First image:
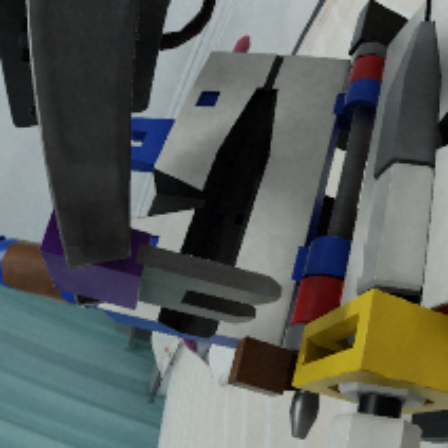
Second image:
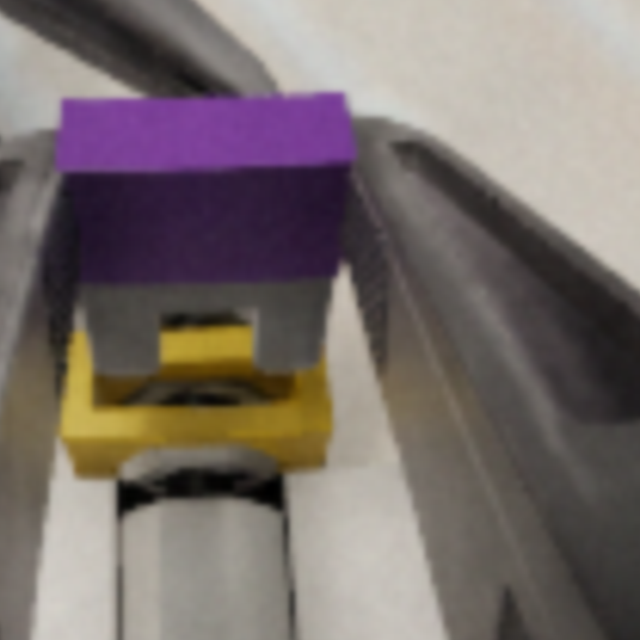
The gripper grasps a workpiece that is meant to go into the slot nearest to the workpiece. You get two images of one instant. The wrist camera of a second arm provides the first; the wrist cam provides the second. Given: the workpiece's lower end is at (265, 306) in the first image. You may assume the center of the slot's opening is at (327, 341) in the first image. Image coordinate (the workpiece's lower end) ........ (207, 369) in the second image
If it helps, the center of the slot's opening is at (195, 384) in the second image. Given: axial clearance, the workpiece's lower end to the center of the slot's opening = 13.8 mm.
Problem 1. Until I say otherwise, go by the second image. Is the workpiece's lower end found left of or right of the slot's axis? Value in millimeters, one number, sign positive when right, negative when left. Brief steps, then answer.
Leading end at (207, 369), slot at (195, 384)
Gap along the axis ≈ 13.8 mm
Pushed straight in, it lands at (208, 409)
Its miss has a component of 12.1 px right
Scale that way ≈ 8.45 px/mm
Offset = 12.1 / 8.45 = 1.4 mm
Final answer: 1.4

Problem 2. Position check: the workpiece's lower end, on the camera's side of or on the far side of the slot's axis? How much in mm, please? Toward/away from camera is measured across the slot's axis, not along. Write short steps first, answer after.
The second image: leading end at (207, 369), slot at (195, 384)
The first image: leading end at (265, 306), slot at (327, 341)
Let g be the gap along the axis, d the offset away from the second image's camera, and s the offset to the right in the second image
s ≈ 1.4 mm
In the second image it looks 1.7 mm out along the axis: 0.36 g + 0.93 d - 0.01 s = 1.7
In the first image it looks 13.7 mm out along the axis: 0.93 g - 0.11 d + 0.34 s = 13.7
Solving: g = 13.8 mm, d = -3.5 mm
Final answer: Camera's side, 3.5 mm

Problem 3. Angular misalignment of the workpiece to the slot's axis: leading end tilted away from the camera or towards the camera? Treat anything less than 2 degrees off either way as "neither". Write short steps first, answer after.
If it were straight, the workpiece would be seen about 22° from end-on
It's seen about 28° from end-on
Its tail end leans 28 - 22 = 6° away from the camera, so its leading end points towards the camera
Final answer: Towards
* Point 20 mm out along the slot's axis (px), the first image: (233, 310)
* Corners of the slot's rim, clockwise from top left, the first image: (307, 338), (359, 313), (353, 346), (301, 365)
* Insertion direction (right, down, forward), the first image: [0.88, 0.34, 0.31]
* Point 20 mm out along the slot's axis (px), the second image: (191, 320)
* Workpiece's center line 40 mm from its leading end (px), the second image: (205, 149)
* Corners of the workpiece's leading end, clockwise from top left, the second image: (103, 360), (310, 354), (312, 374), (102, 380)
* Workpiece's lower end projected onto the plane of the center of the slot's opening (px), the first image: (327, 327)
